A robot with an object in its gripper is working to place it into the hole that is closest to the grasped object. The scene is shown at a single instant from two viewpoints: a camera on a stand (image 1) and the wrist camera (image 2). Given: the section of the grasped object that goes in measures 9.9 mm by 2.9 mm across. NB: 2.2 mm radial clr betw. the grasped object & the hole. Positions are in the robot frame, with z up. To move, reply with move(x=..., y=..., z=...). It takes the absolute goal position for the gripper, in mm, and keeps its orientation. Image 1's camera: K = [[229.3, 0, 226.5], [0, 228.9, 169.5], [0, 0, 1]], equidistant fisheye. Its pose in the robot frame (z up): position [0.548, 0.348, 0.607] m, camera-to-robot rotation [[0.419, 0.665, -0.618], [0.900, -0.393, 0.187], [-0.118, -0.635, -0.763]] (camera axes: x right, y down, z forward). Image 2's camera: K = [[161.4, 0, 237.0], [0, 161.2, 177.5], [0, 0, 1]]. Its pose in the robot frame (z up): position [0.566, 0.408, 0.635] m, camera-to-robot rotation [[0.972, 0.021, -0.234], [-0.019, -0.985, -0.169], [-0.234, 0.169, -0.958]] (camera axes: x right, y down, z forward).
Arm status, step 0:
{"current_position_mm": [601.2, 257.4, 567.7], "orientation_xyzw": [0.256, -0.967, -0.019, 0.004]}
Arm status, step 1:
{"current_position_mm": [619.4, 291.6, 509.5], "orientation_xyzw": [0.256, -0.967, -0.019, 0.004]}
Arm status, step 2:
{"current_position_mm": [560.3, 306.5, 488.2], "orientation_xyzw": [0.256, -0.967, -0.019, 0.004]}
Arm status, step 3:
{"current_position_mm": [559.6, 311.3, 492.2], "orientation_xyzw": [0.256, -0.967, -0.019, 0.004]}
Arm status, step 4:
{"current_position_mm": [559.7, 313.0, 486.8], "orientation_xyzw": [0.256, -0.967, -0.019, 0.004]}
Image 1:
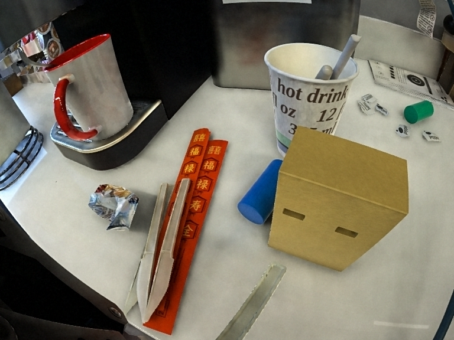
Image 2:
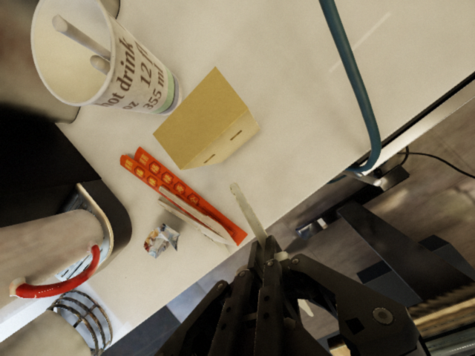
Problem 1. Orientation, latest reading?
[0.256, -0.967, -0.019, 0.004]

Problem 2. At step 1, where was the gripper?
[619.4, 291.6, 509.5]

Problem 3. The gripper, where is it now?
[559.7, 313.0, 486.8]

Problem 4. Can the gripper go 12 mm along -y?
move(x=559.7, y=301.0, z=486.8)
